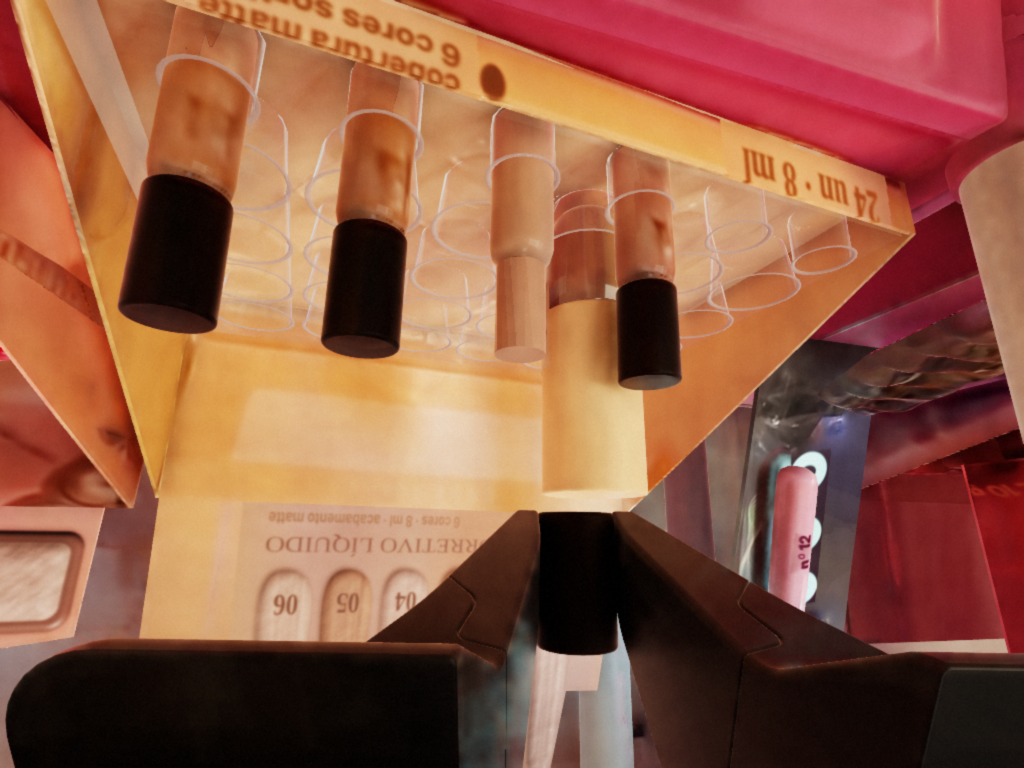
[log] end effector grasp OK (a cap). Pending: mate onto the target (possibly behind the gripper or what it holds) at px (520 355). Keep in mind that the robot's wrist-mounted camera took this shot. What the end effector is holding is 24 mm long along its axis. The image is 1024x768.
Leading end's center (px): (575, 512)
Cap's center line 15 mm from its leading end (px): (576, 595)
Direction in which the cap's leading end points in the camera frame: [0.01, -0.96, 0.27]
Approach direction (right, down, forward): [0.01, -0.96, 0.28]
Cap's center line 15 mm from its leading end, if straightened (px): (576, 595)
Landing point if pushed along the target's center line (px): (572, 353)
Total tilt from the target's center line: 1 deg
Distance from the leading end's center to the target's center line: 11.1 mm
